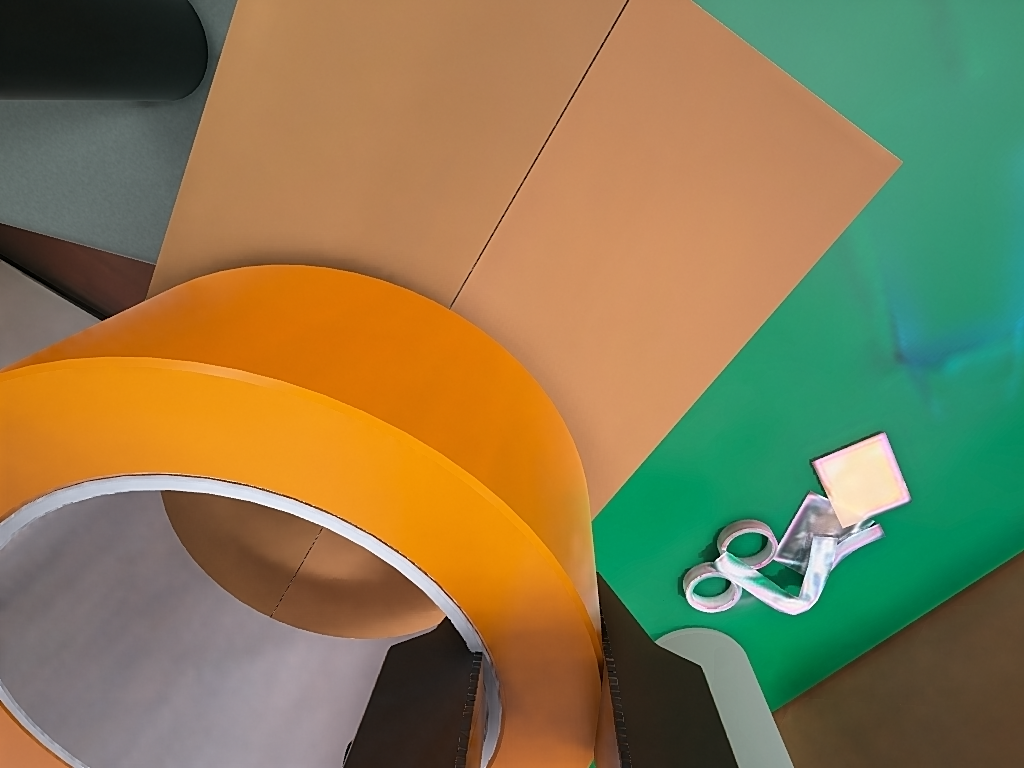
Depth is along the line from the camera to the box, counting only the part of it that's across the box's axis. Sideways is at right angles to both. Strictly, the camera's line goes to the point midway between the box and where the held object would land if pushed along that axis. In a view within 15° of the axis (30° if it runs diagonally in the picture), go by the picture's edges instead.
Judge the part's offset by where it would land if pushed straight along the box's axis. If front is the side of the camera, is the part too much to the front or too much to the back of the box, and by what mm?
Too much to the back, 7.3 mm.
